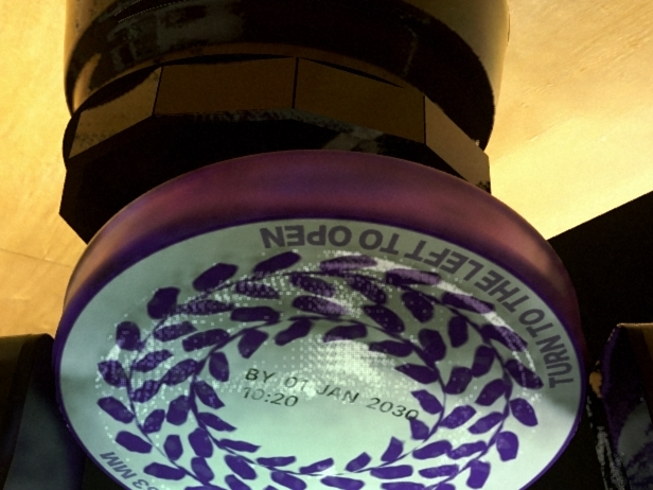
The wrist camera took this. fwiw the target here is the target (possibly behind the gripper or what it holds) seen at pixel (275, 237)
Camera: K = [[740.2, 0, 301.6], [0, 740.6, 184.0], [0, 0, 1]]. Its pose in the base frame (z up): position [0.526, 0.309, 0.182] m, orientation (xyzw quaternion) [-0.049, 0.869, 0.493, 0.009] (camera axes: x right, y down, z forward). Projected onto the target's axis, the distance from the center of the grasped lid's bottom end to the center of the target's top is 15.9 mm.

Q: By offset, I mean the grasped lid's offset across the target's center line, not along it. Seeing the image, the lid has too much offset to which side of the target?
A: The right
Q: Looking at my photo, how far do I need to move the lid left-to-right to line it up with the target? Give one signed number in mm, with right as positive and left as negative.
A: -7.0 mm
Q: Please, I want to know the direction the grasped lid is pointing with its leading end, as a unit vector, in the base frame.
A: [0.00, 0.37, -0.93]
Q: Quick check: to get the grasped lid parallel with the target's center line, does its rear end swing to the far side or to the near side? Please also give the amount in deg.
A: Far side, 22 degrees
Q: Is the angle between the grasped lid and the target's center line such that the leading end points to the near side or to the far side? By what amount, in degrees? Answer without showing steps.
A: Far side, 22 degrees
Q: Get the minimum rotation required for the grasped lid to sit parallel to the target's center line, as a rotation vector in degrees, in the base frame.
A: [-22, 0, 0]
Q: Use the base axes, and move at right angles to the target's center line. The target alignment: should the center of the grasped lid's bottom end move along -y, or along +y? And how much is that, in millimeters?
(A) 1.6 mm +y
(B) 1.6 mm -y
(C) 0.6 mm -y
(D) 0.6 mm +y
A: B
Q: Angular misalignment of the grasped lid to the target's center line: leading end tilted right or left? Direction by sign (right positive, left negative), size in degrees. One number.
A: -1
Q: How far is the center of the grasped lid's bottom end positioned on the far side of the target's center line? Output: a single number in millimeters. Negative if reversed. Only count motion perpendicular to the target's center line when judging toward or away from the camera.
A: 1.9
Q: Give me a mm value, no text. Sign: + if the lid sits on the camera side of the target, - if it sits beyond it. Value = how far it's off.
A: -1.9
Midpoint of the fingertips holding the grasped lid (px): (324, 308)
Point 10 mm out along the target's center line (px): (269, 303)
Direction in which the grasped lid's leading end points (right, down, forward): [0.03, -0.60, 0.80]
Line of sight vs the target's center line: 63 degrees
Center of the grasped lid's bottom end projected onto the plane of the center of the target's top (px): (324, 246)
